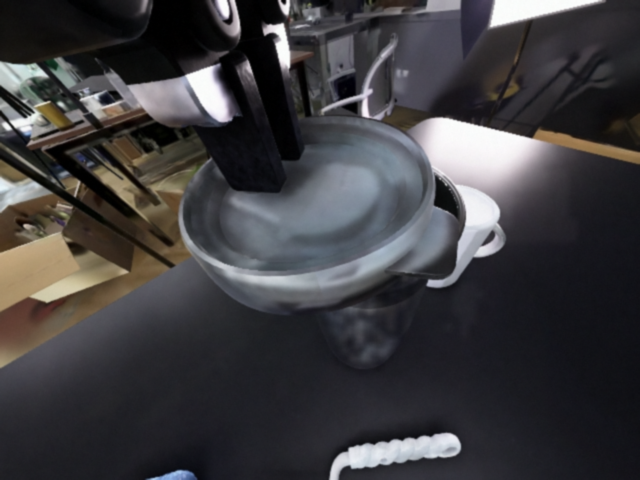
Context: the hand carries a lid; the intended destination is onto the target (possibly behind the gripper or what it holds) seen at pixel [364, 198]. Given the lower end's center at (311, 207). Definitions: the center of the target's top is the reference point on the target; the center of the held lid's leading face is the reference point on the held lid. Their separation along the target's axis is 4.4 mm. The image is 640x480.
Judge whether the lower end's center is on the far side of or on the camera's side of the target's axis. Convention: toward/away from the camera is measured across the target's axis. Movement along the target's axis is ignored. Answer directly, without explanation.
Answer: Camera's side
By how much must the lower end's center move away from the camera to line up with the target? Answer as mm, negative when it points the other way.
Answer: 7.3
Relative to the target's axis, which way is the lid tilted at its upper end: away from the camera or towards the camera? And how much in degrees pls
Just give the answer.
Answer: 0.8° towards
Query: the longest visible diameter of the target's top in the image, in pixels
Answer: 190
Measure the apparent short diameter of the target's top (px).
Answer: 127
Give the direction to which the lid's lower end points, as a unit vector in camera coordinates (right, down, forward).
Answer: [0.14, 0.60, 0.79]
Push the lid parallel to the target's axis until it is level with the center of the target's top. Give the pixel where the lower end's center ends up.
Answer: (312, 215)
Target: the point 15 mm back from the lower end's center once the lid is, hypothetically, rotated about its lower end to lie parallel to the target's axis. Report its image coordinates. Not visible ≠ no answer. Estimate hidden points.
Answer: (303, 178)
